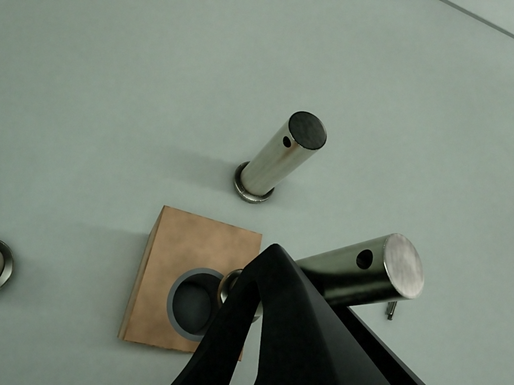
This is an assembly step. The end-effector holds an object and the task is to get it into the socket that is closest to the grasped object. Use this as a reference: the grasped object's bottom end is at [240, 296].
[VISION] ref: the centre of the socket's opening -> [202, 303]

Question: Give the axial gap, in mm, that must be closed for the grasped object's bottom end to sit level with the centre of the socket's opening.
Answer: Hard to tell when looking along the axis: probably 4 to 18 mm. A look from the side would settle it.
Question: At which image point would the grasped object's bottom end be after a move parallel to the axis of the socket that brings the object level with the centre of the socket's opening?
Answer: [228, 299]
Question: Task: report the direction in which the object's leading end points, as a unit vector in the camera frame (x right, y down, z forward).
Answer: [-0.57, 0.33, 0.75]
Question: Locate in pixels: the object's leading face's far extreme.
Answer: [261, 291]
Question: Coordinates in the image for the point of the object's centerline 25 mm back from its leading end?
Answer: [287, 287]
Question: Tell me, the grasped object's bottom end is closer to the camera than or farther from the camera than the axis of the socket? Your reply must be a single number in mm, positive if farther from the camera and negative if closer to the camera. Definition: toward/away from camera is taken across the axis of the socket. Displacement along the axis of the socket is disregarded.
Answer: 9.9
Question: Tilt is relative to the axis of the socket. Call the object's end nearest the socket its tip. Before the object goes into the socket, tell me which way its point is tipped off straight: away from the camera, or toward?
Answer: Toward
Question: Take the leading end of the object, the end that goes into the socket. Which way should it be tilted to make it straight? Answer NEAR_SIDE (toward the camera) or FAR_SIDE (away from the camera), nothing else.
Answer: FAR_SIDE
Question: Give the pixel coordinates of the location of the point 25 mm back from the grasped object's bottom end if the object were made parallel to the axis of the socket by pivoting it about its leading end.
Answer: [271, 289]
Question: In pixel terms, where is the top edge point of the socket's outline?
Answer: [197, 273]
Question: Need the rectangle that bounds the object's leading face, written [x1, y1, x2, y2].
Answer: [216, 269, 262, 325]
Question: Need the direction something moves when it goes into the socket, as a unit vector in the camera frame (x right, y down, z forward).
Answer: [-0.39, 0.34, 0.86]
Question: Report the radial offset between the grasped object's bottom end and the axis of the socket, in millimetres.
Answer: 9.9
